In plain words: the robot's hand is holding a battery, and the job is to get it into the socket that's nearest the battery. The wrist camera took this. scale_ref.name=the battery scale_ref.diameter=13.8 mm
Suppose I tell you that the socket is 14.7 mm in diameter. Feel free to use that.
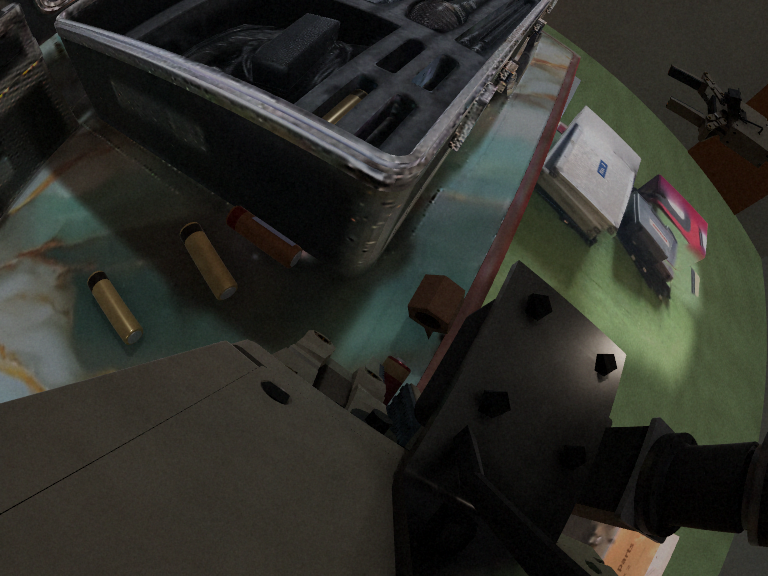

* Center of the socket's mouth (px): [427, 320]
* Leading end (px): [402, 360]
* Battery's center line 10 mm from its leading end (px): [390, 376]
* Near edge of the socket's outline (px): [430, 315]
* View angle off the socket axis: 68°
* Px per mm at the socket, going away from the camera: 0.7
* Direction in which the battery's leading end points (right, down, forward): [0.58, -0.79, 0.22]

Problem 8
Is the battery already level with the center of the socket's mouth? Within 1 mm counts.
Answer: No
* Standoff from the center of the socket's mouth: 24 mm
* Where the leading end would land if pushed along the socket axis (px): [423, 321]

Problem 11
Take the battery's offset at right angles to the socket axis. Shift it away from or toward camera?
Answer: Toward

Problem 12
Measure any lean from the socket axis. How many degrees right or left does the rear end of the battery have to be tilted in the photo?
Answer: 6° right.

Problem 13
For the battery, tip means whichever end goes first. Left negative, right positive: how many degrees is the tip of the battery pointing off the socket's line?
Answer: 6°

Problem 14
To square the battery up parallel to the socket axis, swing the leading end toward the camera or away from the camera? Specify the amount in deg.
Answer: Away, 9°

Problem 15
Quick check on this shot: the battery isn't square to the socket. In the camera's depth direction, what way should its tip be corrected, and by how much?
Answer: Away from the camera, 9°
